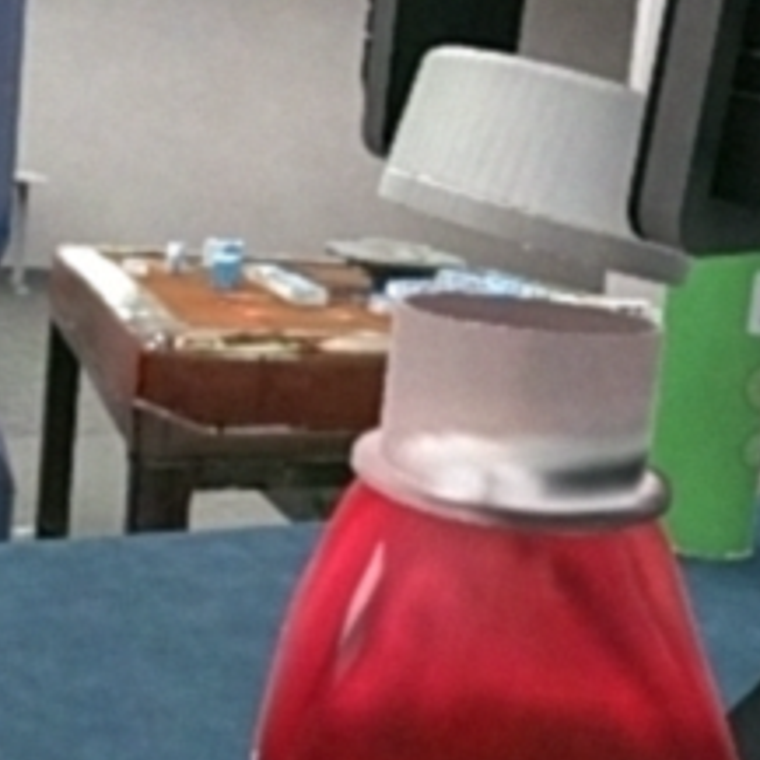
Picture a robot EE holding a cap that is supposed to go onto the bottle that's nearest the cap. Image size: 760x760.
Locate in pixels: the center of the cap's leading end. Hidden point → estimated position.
(528, 239)

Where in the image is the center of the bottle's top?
(528, 310)

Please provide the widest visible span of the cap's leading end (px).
320 px

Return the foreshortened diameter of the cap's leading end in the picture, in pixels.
13 px

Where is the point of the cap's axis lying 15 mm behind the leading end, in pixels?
(564, 126)

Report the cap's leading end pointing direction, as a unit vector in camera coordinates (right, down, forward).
[-0.29, 0.95, 0.12]

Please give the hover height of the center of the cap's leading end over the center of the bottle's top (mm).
9 mm

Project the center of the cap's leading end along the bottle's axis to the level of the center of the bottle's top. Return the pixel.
(520, 307)

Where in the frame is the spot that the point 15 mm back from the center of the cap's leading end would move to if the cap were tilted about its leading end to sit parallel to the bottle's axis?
(541, 122)

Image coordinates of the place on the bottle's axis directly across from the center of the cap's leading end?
(535, 241)

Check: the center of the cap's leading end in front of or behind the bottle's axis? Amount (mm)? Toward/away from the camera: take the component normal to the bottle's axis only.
Unclear from this view: somewhere between 10 mm in front and 6 mm behind. A closer look or another angle would help.

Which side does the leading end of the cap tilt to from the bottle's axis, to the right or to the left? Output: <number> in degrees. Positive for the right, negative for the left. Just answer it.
-11

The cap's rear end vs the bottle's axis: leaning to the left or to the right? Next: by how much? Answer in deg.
right, 11 degrees
